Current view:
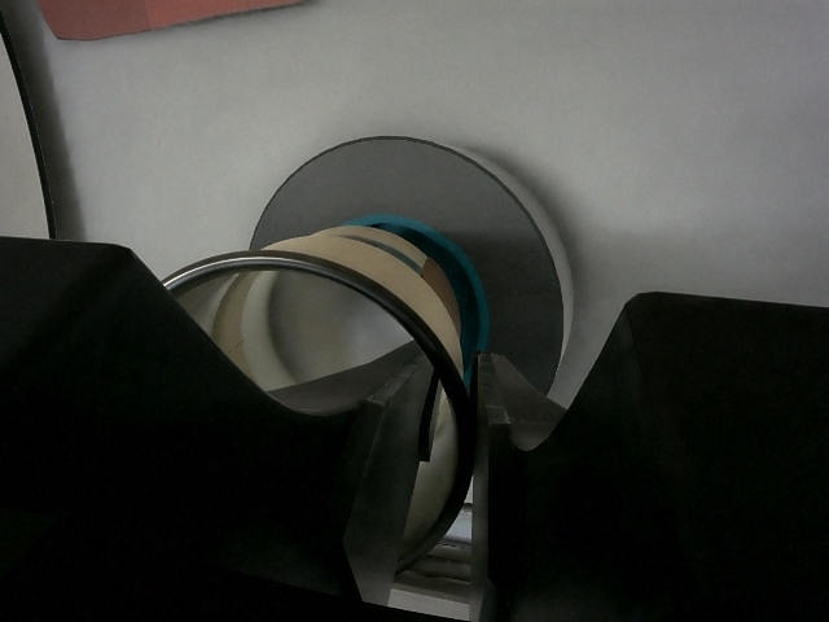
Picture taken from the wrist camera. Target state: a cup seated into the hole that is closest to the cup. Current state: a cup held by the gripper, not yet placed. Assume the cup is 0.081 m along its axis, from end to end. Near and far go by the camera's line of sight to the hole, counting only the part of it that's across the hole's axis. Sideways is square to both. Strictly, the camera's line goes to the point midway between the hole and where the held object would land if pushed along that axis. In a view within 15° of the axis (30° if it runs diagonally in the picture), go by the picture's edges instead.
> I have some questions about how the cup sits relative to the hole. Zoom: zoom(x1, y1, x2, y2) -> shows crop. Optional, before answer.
zoom(210, 100, 620, 510)
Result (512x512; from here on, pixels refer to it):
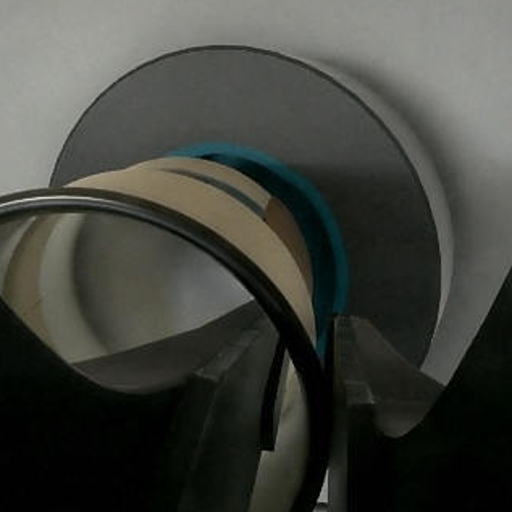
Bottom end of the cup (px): [187, 275]
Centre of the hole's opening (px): [218, 270]
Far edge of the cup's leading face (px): [96, 328]
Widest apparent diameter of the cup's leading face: 232 px
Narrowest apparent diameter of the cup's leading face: 215 px
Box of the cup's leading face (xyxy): [76, 160, 303, 380]
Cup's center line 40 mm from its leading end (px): [151, 331]
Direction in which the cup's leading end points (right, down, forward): [0.11, -0.29, 0.95]
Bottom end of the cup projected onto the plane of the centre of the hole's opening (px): [207, 265]
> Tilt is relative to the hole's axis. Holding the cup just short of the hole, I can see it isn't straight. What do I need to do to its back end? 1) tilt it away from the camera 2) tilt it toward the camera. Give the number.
1
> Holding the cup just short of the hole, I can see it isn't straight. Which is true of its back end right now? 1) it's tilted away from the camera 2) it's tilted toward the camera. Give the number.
2
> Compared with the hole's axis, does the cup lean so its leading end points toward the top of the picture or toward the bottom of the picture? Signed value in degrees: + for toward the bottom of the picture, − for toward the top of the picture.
-10.8
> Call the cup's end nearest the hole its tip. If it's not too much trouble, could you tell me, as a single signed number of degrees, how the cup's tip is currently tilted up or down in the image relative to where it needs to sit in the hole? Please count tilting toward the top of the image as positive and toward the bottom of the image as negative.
+10.8°
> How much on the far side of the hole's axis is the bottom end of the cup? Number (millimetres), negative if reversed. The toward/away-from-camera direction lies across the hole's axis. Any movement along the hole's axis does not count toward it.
2.5
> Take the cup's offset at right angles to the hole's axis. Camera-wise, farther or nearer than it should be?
Farther
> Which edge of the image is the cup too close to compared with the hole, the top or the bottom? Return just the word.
top
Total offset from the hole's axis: 3.9 mm
